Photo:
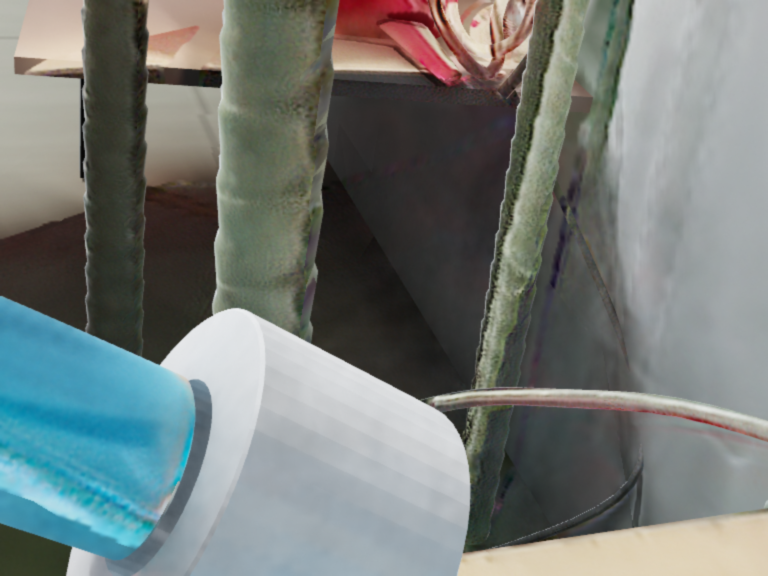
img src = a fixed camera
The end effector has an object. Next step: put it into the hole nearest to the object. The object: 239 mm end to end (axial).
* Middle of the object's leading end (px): (151, 466)
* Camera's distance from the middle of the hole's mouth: 23.3 cm
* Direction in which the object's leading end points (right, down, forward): [0.80, 0.39, 0.45]
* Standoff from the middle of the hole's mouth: 1 mm
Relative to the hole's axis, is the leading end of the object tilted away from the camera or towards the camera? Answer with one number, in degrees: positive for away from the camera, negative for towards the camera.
1
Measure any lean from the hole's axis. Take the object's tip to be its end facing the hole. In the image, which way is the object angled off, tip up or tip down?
Tip up
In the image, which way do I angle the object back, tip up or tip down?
Tip down
